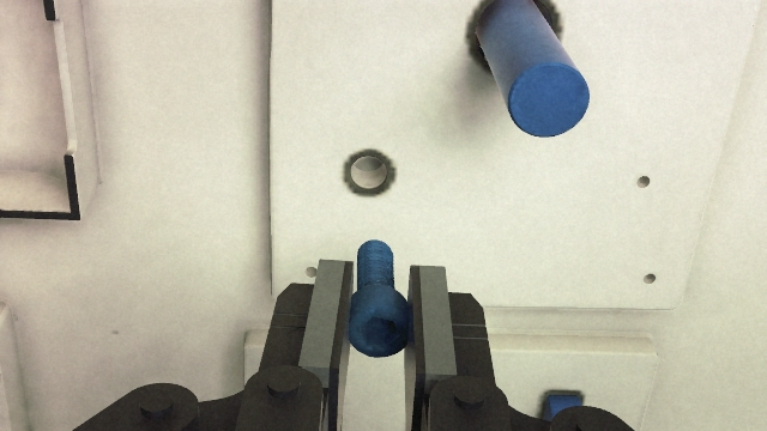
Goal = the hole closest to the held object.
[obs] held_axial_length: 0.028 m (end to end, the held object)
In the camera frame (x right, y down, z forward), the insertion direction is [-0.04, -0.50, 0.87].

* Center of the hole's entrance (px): (368, 173)
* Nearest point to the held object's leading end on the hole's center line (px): (373, 243)
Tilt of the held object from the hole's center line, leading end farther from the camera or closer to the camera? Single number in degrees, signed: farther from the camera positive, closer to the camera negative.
0
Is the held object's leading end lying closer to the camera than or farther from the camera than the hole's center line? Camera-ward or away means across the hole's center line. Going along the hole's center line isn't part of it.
Farther
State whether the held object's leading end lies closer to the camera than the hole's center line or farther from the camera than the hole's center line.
Farther
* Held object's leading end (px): (375, 254)
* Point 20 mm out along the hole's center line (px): (371, 213)
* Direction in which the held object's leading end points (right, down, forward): [-0.04, -0.50, 0.86]
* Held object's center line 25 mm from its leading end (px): (378, 324)
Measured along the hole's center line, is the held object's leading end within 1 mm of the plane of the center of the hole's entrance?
No
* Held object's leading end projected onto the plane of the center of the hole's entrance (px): (370, 183)
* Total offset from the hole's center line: 0.0029 m
